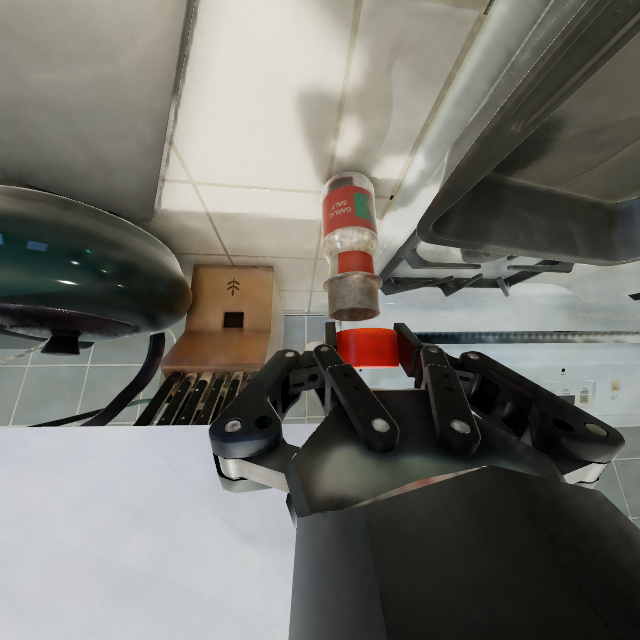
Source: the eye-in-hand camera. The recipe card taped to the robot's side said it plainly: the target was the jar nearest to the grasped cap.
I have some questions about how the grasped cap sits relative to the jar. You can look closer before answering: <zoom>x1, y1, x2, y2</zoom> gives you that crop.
<zoom>300, 260, 420, 380</zoom>
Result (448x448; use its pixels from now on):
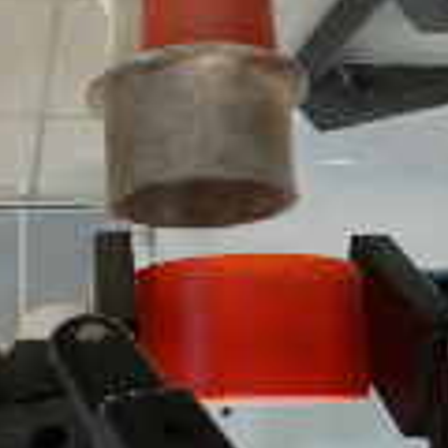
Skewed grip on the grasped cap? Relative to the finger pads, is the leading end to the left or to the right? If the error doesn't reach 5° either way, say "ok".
ok
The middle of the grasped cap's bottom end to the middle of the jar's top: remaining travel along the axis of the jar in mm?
15.0 mm
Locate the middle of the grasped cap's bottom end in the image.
[241, 275]
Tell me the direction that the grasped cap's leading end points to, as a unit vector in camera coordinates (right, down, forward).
[-0.01, -0.97, 0.24]
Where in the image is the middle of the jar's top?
[201, 206]
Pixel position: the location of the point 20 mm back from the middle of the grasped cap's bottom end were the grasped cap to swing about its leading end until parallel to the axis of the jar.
[248, 382]
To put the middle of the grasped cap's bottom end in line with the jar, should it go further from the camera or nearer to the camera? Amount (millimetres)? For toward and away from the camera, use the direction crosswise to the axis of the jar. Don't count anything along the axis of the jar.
Unclear from this view: somewhere between 1.0 mm further and 13.0 mm further. A closer look or another angle would help.
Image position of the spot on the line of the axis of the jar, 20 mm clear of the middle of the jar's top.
[207, 306]
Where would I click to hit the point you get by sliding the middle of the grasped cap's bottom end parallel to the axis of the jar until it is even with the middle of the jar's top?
[235, 198]
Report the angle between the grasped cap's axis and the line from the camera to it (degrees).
80.0°
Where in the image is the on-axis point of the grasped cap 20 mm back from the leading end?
[246, 382]
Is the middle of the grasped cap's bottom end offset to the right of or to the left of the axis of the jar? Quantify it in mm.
Right, 6.7 mm
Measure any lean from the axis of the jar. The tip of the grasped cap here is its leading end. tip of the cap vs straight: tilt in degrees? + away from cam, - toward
-1.9°
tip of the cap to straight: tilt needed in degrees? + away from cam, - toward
+1.9°
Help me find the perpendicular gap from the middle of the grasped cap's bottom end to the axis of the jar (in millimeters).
7.5 mm
